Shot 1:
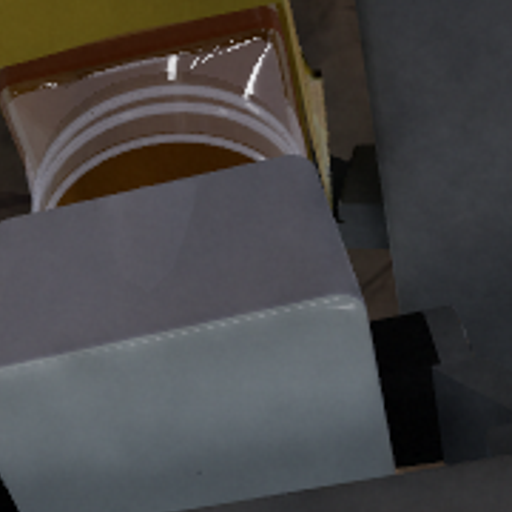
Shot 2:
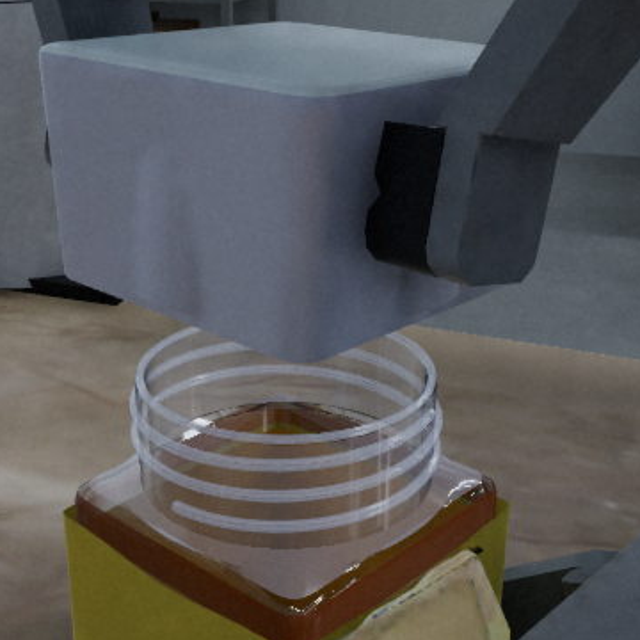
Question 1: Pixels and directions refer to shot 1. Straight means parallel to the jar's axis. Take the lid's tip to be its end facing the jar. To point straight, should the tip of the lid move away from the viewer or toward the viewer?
toward
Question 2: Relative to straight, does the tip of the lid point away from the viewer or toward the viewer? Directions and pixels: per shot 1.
away
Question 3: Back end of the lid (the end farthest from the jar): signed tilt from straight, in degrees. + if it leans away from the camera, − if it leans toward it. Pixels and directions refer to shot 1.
-3°
